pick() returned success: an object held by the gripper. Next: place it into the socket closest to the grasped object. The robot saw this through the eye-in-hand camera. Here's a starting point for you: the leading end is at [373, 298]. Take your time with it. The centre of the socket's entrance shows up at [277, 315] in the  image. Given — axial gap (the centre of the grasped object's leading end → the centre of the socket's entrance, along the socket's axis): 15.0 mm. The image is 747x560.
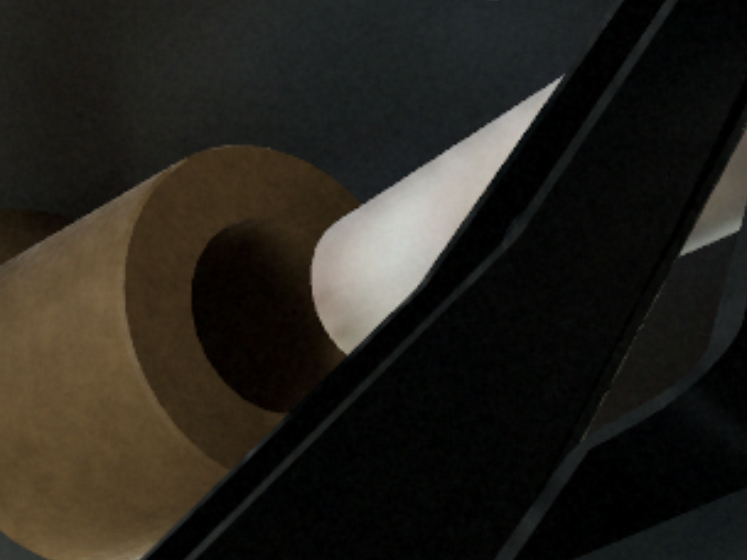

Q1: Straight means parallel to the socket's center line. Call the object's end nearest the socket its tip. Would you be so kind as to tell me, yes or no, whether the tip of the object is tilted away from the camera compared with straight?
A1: No

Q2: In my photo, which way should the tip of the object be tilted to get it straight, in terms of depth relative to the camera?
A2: Away from the camera

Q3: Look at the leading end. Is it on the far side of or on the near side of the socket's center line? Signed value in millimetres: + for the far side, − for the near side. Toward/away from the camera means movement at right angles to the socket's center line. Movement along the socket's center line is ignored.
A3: -2.8

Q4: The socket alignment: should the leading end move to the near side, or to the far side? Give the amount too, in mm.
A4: 2.8 mm to the far side

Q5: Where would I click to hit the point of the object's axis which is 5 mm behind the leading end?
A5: [413, 277]

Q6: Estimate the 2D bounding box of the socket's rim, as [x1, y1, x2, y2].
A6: [190, 217, 359, 414]

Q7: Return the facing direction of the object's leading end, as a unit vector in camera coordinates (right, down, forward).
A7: [-0.64, 0.35, 0.69]

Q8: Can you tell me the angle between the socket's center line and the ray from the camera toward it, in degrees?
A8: 39

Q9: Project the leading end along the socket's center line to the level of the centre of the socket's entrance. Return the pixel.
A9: [263, 348]

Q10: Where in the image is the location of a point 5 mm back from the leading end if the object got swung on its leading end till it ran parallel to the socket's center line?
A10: [412, 280]

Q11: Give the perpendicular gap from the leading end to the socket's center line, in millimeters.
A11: 3.5
